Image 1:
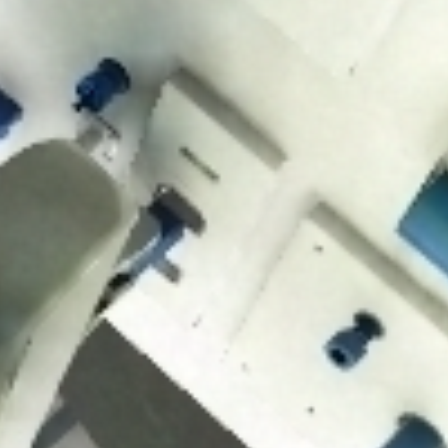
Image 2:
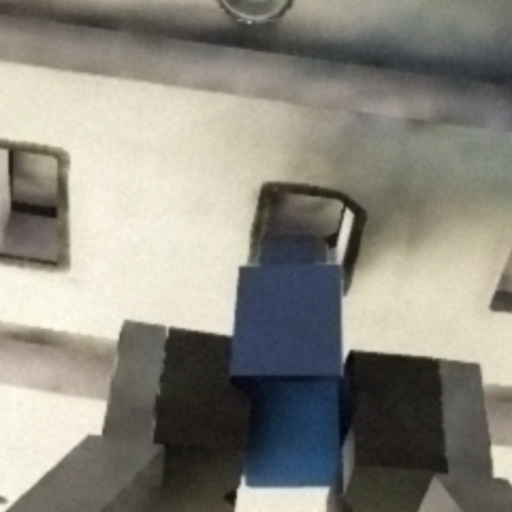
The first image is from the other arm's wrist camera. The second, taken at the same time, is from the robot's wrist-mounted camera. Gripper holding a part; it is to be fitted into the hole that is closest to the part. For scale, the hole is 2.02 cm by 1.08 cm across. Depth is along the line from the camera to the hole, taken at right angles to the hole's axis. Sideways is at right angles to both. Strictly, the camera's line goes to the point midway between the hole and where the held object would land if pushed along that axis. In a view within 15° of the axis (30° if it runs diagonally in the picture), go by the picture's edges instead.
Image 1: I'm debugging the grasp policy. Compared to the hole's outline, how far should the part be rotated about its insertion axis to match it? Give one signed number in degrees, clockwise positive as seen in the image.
11°
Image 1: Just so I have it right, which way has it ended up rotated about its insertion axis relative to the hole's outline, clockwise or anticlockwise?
Anticlockwise
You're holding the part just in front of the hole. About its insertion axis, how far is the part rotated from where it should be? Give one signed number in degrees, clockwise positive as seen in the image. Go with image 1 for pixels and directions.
-11°
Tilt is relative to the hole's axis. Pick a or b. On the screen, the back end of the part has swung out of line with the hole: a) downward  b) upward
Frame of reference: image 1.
b
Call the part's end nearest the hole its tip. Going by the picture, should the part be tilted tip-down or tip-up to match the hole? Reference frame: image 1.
tip-up
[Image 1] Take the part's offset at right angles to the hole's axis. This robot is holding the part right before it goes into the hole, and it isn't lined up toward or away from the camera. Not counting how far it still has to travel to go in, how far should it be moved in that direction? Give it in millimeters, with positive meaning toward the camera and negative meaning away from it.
+1 mm
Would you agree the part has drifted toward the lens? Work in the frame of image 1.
No
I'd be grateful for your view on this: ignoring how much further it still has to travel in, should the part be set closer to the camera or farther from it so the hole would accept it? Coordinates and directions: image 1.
closer
